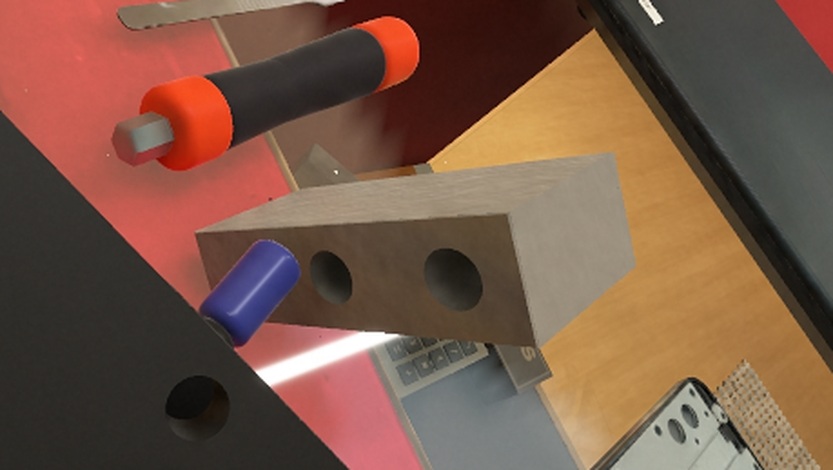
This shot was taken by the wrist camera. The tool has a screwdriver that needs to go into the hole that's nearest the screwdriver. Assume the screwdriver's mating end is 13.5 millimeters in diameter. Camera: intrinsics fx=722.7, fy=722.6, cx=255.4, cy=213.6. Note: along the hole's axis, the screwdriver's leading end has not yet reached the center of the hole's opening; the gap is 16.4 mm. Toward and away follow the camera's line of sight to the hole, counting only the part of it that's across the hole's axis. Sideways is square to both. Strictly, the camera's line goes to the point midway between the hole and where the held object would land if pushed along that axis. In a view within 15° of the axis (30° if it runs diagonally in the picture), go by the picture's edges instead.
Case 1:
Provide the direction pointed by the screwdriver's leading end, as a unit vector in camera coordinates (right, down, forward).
[0.57, -0.63, 0.52]

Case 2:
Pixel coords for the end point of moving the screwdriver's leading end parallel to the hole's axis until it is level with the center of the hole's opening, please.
(326, 235)

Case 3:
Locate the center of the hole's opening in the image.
(330, 277)

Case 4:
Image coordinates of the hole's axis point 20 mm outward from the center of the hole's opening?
(274, 307)

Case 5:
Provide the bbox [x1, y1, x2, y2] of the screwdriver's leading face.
[256, 236, 303, 278]

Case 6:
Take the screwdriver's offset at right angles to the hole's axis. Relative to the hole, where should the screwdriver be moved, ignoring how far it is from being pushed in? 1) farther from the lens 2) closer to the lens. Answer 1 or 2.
1

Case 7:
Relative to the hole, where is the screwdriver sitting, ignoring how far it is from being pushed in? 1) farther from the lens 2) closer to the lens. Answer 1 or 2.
2

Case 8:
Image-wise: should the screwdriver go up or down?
Down

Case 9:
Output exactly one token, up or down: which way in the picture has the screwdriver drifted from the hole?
up

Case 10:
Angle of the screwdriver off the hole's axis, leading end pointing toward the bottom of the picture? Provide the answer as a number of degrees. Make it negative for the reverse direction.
-21

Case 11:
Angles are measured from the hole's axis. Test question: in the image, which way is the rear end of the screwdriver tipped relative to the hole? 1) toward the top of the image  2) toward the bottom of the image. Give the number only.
2

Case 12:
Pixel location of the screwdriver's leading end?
(279, 257)

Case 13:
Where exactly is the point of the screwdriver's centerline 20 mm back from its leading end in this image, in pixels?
(228, 318)
